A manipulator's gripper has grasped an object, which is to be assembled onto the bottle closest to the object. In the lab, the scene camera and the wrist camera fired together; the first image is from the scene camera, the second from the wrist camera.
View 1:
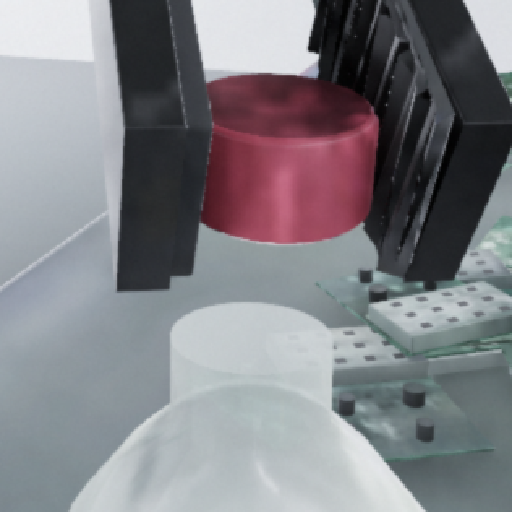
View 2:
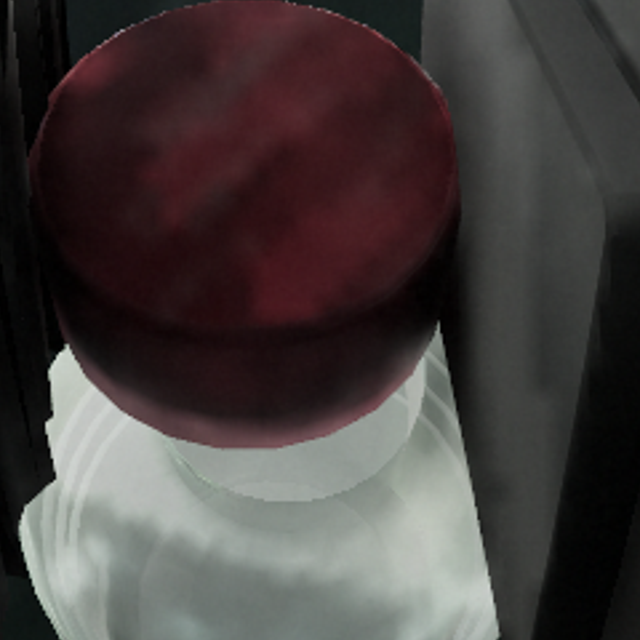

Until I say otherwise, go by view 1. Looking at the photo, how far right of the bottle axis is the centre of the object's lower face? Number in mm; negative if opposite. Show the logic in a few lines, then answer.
Bottom at (273, 201), bottle at (251, 335)
Gap along the axis ≈ 18.4 mm
Pushed straight on, it lands at (271, 332)
Its miss has a component of 19.9 px right
Scale that way ≈ 7.41 px/mm
Offset = 19.9 / 7.41 = 2.7 mm
Answer: 2.7
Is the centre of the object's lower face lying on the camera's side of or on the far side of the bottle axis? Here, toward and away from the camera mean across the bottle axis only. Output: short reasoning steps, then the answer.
View 1: bottom at (273, 201), bottle at (251, 335)
View 2: bottom at (248, 279), bottle at (287, 366)
Let g be the gap along the axis, d the offset away from view 1's camera, and s the offset to the right in view 1
s ≈ 2.7 mm
In view 1 it looks 17.1 mm out along the axis: 0.9 g + 0.43 d = 17.1
In view 2 it looks 5.5 mm out along the axis: 0.33 g - 0.93 d + 0.14 s = 5.5
Solving: g = 18.5 mm, d = 1.1 mm
Answer: far side
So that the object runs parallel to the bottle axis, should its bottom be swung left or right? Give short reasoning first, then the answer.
Bottom at (273, 201)
10 mm back along its center line: (277, 132)
If it were straight, that would be at (275, 128)
The difference has a component of 2.6 px right
At about 7.71 px/mm, that's 2.6 / 7.71 = 0.3 mm
Its back end leans asin(0.3 / 10) = 2° that way, so its bottom points left
Answer: right
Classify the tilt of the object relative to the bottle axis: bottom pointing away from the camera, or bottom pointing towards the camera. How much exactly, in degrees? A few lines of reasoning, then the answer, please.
Bottom at (273, 201)
10 mm back along its center line: (277, 132)
If it were straight, that would be at (275, 128)
The difference has a component of 2.7 px towards the camera
At about 1.79 px/mm, that's 2.7 / 1.79 = 1.5 mm
Its back end leans asin(1.5 / 10) = 9° that way, so its bottom points away from the camera
Answer: away, 9°
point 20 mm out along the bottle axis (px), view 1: (253, 192)
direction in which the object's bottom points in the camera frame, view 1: [-0.02, 0.95, 0.31]
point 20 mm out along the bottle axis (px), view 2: (292, 262)
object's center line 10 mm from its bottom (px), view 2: (246, 188)
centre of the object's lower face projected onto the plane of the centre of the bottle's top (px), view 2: (251, 372)
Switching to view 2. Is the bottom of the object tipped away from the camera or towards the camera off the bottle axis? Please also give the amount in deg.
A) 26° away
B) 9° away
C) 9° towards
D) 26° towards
C
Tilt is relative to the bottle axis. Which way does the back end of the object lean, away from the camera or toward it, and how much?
Away from the camera, 9 degrees.
